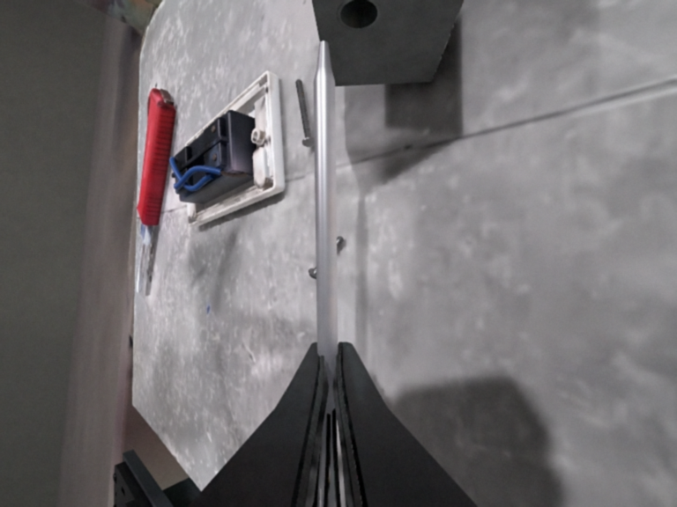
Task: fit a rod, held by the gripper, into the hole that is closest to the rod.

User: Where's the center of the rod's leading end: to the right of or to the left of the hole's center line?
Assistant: Left

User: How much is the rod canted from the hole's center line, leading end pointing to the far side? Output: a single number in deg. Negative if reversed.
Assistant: -4

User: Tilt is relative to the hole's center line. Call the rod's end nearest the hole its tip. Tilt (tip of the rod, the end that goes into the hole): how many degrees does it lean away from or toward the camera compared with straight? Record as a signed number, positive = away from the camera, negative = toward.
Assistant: -4°

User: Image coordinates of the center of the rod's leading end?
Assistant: x=323, y=43

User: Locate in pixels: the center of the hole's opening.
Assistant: x=358, y=14

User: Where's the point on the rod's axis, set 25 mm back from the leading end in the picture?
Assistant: x=325, y=139

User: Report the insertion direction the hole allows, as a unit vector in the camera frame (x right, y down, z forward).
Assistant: [-0.01, -1.00, 0.02]

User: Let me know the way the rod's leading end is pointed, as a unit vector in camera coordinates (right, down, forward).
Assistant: [-0.01, -1.00, -0.05]

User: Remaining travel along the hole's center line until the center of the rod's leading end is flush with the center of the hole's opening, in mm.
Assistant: 7.5 mm

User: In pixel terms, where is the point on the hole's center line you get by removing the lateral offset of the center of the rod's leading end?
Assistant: x=359, y=42

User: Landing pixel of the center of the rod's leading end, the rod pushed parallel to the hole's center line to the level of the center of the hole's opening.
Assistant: x=323, y=15
